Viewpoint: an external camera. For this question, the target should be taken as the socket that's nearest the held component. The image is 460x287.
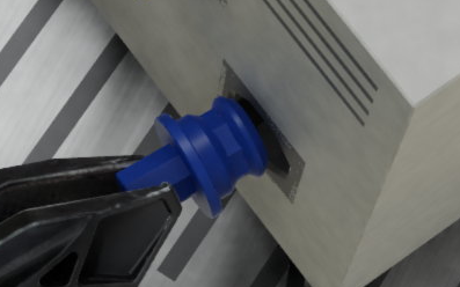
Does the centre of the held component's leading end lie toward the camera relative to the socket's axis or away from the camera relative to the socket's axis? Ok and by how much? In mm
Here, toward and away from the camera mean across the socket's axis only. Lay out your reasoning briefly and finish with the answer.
Leading end at (249, 130), socket at (258, 134)
Gap along the axis ≈ 3.3 mm
Pushed straight in, it lands at (263, 121)
Its miss has a component of 10.9 px toward the camera
Scale that way ≈ 1.31 px/mm
Offset = 10.9 / 1.31 = 8.3 mm
So: toward, 8.3 mm
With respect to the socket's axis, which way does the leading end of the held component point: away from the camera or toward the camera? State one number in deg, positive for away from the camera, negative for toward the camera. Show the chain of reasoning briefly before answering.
If it were straight, the held component would be seen about 75° from end-on
It's seen about 80° from end-on
Its back end leans 80 - 75 = 5° away from the camera, so its leading end points toward the camera
So: -5
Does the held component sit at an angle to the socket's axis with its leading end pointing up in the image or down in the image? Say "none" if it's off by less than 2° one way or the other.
down
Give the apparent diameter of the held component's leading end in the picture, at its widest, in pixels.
86 px
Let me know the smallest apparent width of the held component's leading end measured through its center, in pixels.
15 px
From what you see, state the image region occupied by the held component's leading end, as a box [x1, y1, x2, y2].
[227, 93, 272, 167]
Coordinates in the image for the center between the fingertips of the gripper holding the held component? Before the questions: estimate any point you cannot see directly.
(167, 180)
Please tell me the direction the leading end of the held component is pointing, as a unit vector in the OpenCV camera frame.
[0.86, -0.49, 0.17]
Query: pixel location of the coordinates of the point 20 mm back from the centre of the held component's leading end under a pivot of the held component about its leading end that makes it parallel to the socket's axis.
(168, 185)
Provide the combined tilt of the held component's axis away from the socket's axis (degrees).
7°
